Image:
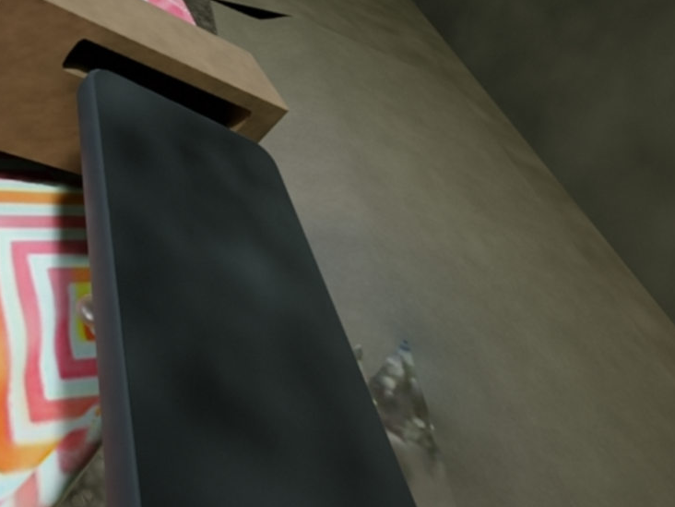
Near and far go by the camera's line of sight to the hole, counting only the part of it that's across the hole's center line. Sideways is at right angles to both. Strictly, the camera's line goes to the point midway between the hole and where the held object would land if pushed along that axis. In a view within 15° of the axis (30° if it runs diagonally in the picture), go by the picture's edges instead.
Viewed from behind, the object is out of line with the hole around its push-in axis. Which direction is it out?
Counterclockwise
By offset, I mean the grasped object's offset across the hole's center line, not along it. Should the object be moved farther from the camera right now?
Yes
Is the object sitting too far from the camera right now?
No
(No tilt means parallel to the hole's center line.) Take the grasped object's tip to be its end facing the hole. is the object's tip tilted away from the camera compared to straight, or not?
yes
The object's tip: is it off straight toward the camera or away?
Away, by 6.6°.
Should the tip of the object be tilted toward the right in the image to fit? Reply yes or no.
no
